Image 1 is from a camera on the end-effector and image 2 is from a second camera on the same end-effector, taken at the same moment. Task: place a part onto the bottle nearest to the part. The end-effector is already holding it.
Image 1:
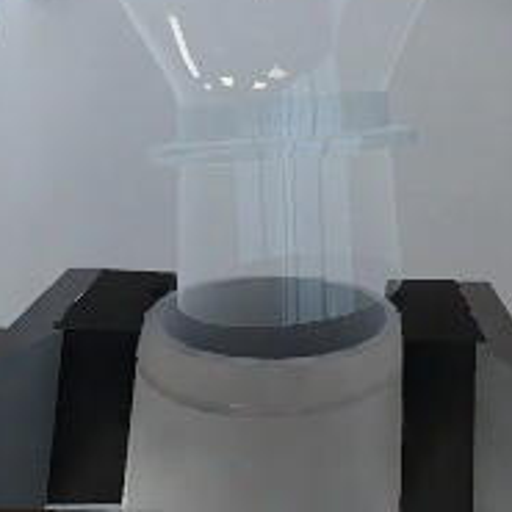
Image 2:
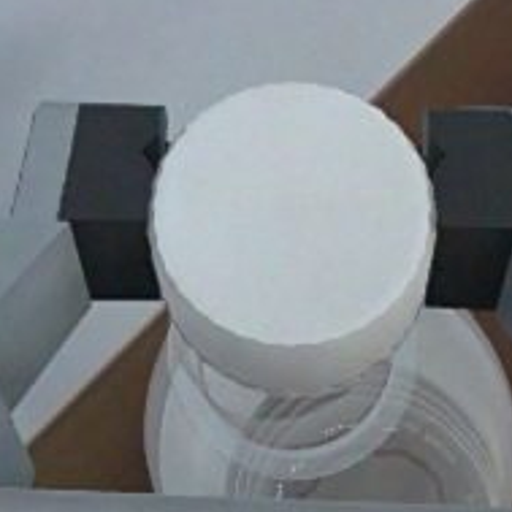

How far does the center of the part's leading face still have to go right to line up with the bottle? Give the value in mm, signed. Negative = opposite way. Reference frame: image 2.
-3.7

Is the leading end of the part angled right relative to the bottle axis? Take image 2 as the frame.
No
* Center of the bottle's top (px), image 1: (287, 153)
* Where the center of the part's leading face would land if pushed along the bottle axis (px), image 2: (309, 309)
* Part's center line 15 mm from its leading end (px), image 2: (291, 215)
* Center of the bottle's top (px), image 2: (290, 339)

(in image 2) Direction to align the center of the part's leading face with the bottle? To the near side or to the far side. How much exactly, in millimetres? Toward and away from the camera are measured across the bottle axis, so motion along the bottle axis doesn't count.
Near side, 2.7 mm

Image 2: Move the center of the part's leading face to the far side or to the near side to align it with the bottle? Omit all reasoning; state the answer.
Near side
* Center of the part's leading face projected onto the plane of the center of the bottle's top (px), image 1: (270, 152)
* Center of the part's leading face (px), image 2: (293, 262)
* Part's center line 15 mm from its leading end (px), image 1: (266, 459)
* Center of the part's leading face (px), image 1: (275, 309)
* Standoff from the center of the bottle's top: 18.3 mm

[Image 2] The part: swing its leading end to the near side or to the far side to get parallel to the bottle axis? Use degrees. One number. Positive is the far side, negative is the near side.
-3
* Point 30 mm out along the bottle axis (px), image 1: (299, 442)
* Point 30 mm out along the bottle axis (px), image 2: (257, 260)
